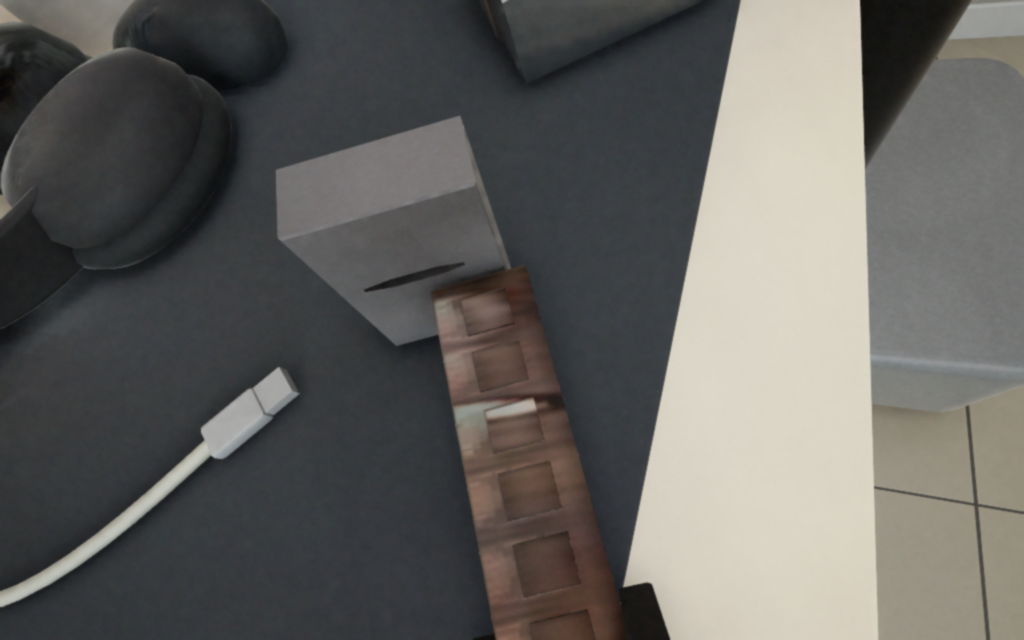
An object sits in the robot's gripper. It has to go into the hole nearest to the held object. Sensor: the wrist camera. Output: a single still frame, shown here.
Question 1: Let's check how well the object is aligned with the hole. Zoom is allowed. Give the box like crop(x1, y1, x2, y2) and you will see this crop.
crop(150, 20, 730, 600)
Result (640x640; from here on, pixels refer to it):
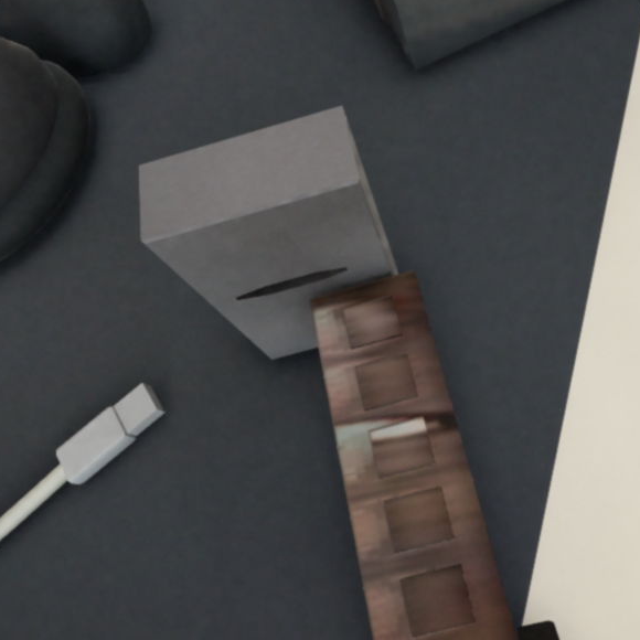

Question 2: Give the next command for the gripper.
Move the object 17 mm to the left and 4 mm toward the viewer. Then slide it straight in.
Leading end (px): [361, 285]
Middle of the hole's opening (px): [291, 283]
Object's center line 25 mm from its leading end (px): [382, 375]
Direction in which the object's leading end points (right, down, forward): [-0.23, -0.89, 0.39]
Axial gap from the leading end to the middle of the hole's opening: 2 mm
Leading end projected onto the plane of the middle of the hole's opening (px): [360, 279]
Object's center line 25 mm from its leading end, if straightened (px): [381, 375]
